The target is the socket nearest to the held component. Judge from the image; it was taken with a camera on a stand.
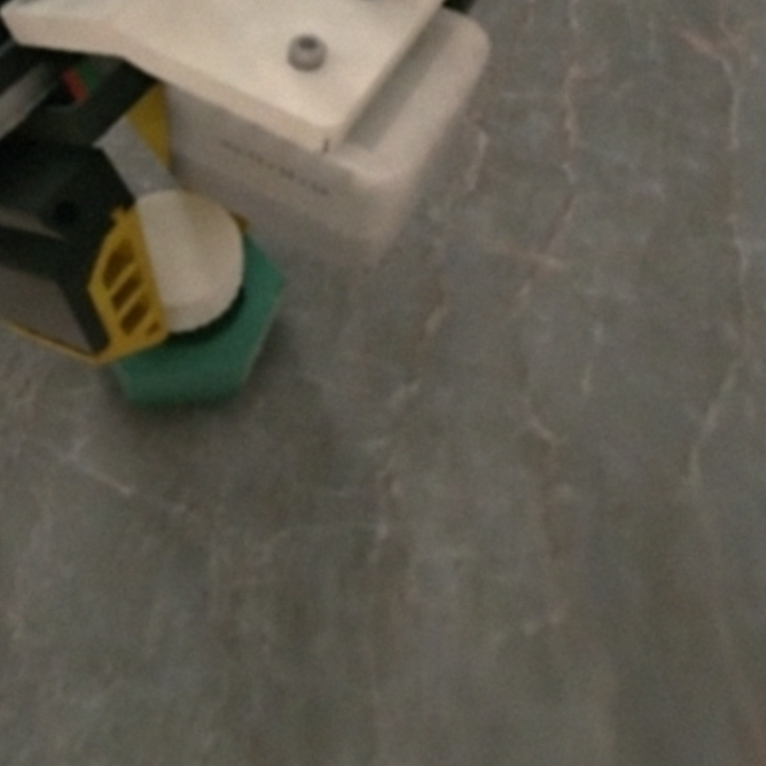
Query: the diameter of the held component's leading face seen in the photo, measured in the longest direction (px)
135 px
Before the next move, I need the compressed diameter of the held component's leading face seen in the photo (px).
114 px
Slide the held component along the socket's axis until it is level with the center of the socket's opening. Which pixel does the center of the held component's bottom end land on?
[175, 281]
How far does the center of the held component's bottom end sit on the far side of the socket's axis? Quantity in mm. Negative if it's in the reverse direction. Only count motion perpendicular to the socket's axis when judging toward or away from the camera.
1.1
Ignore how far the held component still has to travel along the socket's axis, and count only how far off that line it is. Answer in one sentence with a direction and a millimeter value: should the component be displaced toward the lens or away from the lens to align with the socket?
It should be displaced 1.1 mm toward the lens.
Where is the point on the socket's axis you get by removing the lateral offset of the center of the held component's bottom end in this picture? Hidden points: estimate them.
[180, 273]
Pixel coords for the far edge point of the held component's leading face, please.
[174, 216]
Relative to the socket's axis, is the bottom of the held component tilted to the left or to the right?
right
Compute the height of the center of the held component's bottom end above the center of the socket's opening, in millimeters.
6.8 mm
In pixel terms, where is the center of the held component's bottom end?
[175, 270]
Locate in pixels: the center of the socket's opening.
[180, 284]
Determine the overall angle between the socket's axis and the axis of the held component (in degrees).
4°
